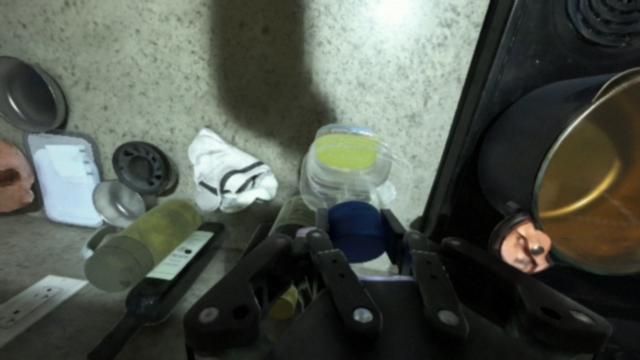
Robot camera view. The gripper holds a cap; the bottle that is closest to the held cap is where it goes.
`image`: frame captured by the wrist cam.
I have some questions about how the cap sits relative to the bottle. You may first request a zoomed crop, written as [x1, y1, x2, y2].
[310, 150, 420, 260]
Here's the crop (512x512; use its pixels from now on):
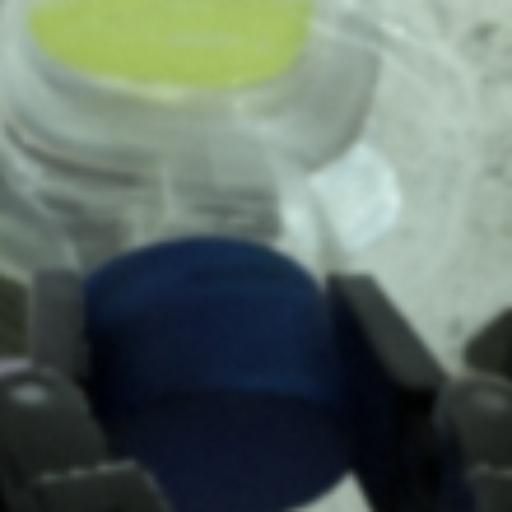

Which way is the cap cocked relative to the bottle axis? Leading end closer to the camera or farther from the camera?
closer

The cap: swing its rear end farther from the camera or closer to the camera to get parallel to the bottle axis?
closer

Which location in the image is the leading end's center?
(191, 316)

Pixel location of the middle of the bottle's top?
(240, 284)

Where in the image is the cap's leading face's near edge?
(173, 234)

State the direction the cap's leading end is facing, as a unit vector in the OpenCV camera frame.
[-0.01, -0.71, 0.70]

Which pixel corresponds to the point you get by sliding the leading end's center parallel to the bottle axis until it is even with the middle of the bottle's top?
(188, 286)
